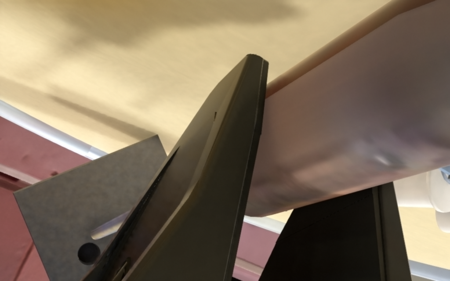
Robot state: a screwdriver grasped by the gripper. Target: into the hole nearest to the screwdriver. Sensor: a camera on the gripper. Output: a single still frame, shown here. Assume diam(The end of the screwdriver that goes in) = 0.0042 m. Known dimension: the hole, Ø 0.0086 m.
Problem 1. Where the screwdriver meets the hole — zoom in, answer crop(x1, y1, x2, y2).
crop(40, 180, 140, 280)
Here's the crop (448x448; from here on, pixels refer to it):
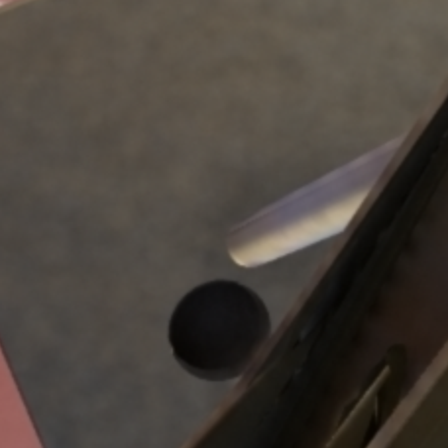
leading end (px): (251, 242)
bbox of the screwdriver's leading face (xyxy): [226, 217, 275, 266]
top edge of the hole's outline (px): (222, 279)
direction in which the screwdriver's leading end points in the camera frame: [-0.48, 0.28, 0.83]
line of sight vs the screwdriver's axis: 16°
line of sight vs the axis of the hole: 2°
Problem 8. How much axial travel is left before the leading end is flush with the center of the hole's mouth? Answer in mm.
Unclear when looking along the axis: about 2 to 24 mm. A side view would settle it.
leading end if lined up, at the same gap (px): (225, 335)
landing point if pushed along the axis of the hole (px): (243, 243)
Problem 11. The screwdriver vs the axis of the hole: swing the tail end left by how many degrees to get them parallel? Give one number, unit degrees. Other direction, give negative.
12
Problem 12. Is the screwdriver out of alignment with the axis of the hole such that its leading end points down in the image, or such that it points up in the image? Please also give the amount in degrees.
down, 7°
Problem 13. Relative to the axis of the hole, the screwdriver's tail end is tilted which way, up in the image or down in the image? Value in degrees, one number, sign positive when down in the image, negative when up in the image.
-7
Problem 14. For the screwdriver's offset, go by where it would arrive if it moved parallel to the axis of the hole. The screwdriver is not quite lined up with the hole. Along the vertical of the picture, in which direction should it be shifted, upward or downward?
Downward
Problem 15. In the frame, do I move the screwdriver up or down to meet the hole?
down
